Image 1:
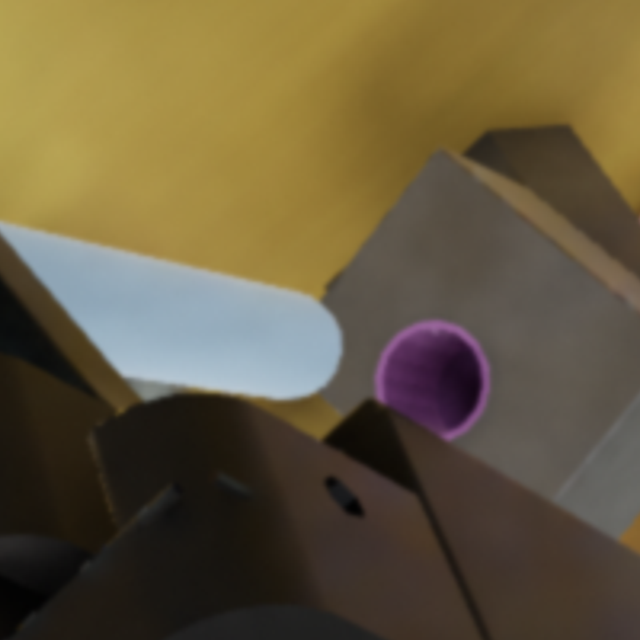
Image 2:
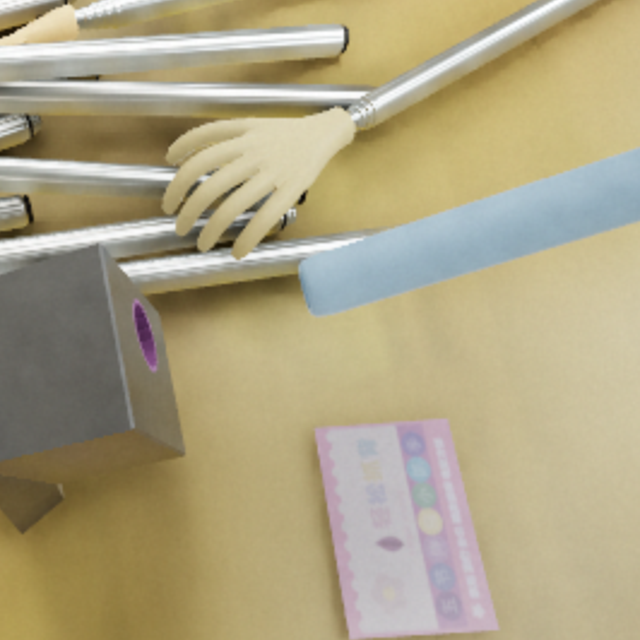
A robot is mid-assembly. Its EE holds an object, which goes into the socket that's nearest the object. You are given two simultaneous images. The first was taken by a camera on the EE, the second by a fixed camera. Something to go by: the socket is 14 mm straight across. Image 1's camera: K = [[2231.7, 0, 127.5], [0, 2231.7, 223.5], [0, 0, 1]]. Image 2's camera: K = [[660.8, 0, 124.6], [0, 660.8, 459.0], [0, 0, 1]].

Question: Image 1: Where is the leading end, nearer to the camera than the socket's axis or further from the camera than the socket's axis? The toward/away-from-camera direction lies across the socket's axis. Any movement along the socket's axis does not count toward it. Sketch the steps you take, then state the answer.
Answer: Image 1: leading end at [301, 347], socket at [431, 381]
Image 2: leading end at [304, 290], socket at [145, 335]
Let g be the gap along the axis, d the offset away from image 1's camera, and s the offset downward in image 1
s ≈ -0.1 mm
In image 1 it looks 15.8 mm out along the axis: 0.4 g + 0.92 d = 15.8
In image 2 it looks 33.8 mm out along the axis: 0.98 g + 0.2 d - 0.02 s = 33.8
Solving: g = 34.0 mm, d = 2.4 mm
Answer: further

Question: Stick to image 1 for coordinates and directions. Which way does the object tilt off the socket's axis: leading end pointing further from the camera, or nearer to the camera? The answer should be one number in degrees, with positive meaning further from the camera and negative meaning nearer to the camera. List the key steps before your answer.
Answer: If it were straight, the object would be seen about 27° from end-on
It's seen about 30° from end-on
Its rear end leans 30 - 27 = 3° further from the camera, so its leading end points nearer to the camera
Answer: -3

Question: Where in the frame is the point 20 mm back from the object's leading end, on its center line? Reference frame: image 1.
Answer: [212, 330]

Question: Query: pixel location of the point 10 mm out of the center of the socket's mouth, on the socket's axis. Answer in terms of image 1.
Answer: [401, 373]

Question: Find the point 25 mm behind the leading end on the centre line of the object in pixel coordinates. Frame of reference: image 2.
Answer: [432, 250]

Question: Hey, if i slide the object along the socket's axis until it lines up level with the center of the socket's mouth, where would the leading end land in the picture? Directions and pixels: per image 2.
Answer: [147, 334]

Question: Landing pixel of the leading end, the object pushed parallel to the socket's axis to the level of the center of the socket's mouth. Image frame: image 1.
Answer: [415, 376]

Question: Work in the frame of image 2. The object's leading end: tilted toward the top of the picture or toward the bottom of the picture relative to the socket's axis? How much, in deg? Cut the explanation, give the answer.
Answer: 2° down

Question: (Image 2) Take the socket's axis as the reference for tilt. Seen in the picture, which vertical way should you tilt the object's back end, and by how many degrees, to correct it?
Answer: Down, 2°
